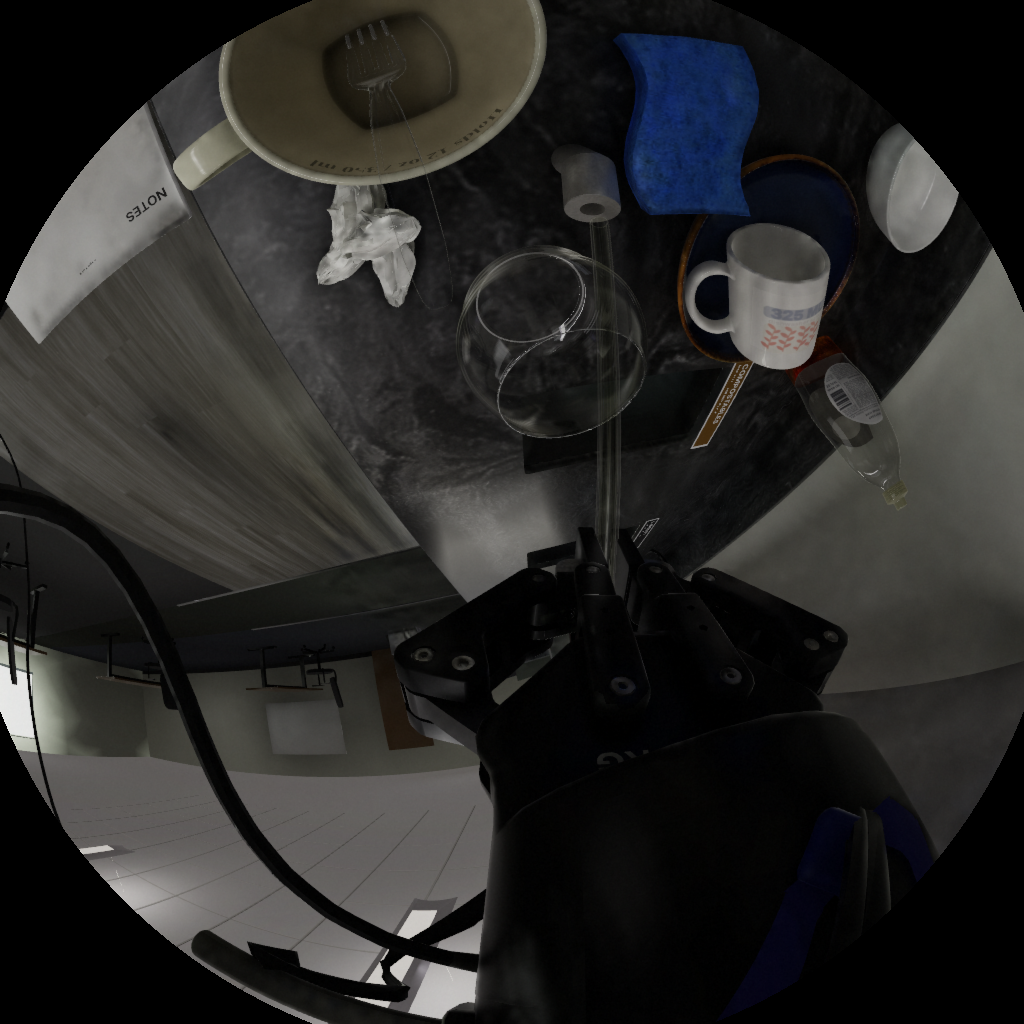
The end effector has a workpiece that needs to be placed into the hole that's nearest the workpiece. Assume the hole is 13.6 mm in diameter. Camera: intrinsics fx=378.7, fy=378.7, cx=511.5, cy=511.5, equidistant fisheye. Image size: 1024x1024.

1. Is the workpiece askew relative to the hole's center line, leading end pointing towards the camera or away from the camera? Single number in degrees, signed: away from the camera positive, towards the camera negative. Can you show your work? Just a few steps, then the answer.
If it were straight, the workpiece would be seen about 59° from end-on
It's seen about 47° from end-on
Its rear end leans 59 - 47 = 12° towards the camera, so its leading end points away from the camera
Final answer: +12
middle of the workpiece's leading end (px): (599, 222)
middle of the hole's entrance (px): (592, 209)
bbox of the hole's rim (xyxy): [579, 203, 605, 215]
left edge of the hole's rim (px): (579, 209)
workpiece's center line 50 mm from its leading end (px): (605, 296)
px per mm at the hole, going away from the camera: 0.9
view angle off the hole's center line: 57°
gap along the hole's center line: 10.1 mm
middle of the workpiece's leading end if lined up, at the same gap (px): (593, 224)
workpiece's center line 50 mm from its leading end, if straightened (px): (605, 305)
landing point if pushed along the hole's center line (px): (597, 207)
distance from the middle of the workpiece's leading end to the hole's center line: 3.6 mm
